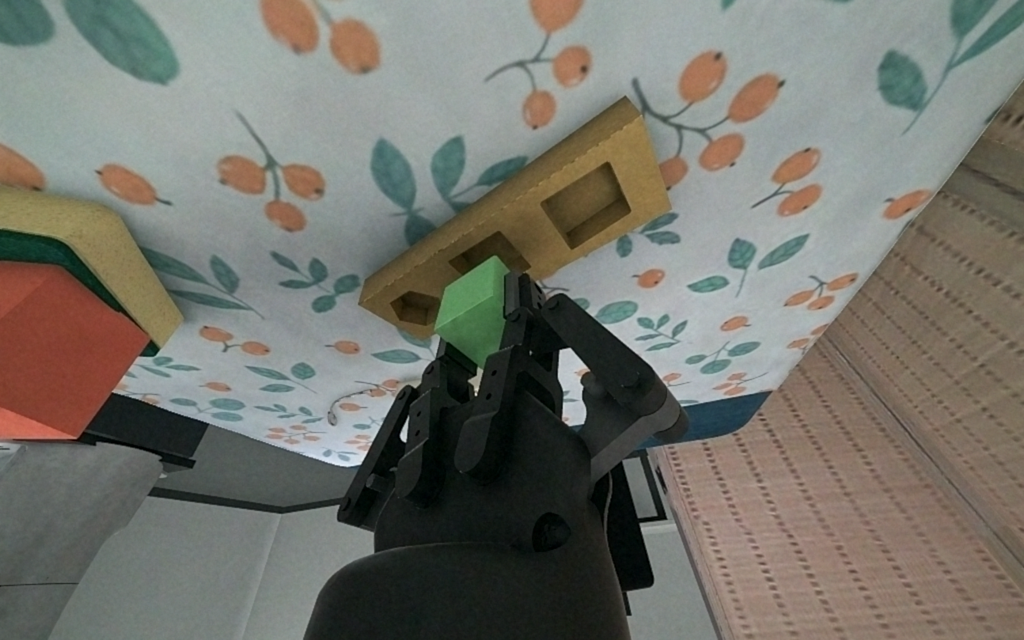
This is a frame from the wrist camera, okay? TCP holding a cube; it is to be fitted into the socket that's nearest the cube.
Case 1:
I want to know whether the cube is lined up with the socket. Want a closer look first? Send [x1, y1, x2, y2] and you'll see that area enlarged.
[390, 150, 600, 360]
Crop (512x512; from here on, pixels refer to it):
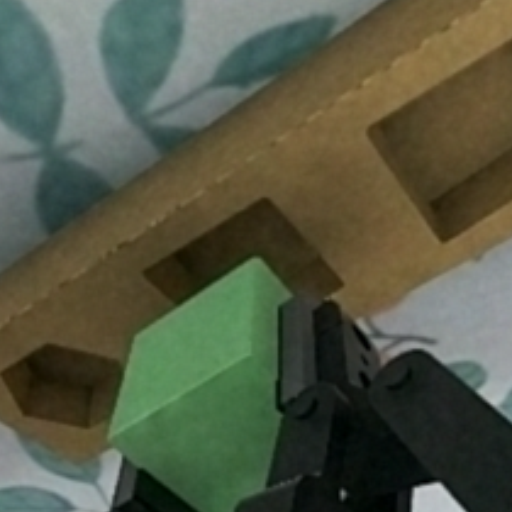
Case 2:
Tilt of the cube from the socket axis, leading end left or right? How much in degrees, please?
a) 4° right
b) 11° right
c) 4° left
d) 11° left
a
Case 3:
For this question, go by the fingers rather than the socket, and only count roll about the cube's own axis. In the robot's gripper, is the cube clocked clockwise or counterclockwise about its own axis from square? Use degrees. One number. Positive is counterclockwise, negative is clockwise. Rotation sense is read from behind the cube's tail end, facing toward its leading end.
-2
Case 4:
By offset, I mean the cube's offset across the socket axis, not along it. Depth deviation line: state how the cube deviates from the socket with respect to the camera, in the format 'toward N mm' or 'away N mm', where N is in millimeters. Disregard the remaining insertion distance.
away 2.4 mm
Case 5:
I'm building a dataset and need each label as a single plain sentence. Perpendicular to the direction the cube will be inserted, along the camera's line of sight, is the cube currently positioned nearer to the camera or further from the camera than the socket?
It is positioned further from the camera.
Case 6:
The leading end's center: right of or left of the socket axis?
left
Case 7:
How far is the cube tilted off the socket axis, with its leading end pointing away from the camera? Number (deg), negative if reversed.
12
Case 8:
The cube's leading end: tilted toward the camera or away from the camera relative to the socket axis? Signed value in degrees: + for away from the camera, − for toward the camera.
12
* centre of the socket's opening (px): [248, 283]
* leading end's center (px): [243, 349]
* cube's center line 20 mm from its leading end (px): [239, 402]
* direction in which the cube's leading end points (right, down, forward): [-0.01, -0.64, 0.77]
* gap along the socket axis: 20.7 mm
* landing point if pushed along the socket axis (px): [240, 290]
